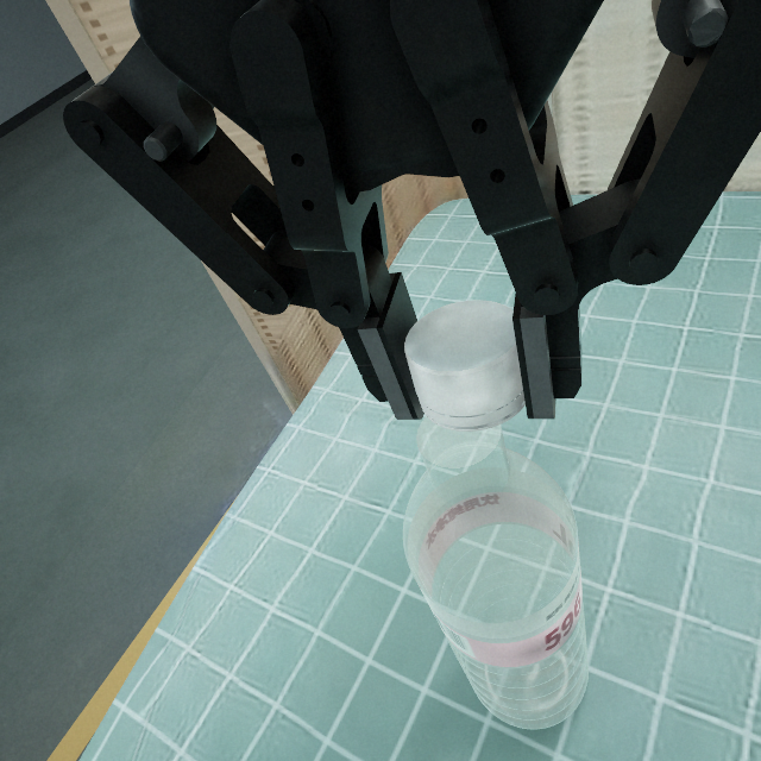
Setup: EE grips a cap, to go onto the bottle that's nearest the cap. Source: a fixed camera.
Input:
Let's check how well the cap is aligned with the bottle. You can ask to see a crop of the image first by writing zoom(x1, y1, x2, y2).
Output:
zoom(350, 310, 580, 540)
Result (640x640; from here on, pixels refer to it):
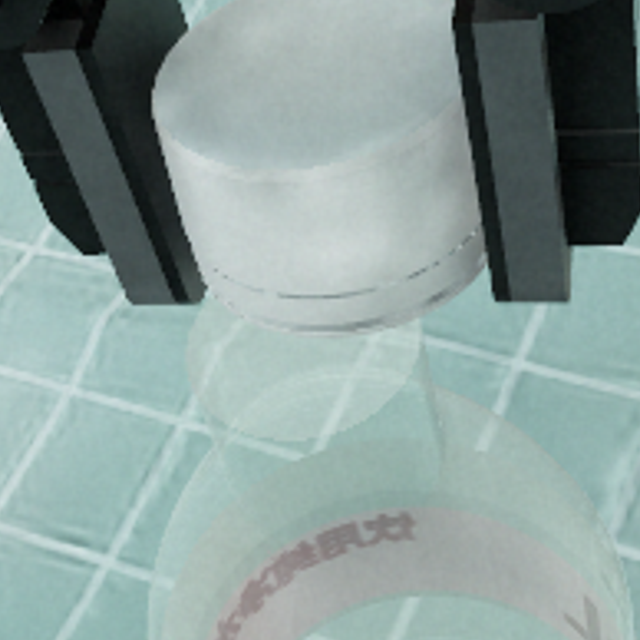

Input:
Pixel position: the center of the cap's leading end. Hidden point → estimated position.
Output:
[346, 228]

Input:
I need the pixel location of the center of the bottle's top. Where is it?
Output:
[301, 341]

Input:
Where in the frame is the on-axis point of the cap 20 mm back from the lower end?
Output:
[312, 69]

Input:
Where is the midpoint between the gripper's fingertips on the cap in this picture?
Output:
[344, 194]

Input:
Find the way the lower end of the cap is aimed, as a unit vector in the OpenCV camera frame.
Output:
[0.26, 0.75, 0.61]

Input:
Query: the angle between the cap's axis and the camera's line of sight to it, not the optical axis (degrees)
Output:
49°

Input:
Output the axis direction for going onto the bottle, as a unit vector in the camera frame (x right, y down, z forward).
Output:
[0.27, 0.67, 0.69]

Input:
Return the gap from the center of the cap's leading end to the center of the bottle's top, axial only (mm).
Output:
18.2 mm

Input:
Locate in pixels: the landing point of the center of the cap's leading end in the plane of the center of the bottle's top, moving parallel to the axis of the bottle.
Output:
[374, 339]

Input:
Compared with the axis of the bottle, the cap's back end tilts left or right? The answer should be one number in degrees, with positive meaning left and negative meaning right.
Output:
-1

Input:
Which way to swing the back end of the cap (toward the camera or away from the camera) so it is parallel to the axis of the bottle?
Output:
Toward

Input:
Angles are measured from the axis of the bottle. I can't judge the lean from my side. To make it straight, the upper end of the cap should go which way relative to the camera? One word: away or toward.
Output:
toward

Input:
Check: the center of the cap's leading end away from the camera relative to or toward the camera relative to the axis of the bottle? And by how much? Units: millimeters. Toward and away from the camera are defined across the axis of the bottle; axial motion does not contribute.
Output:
Toward, 2.3 mm

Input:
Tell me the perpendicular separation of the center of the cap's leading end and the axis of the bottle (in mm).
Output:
8.0 mm

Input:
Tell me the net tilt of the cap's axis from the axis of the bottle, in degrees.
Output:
6°
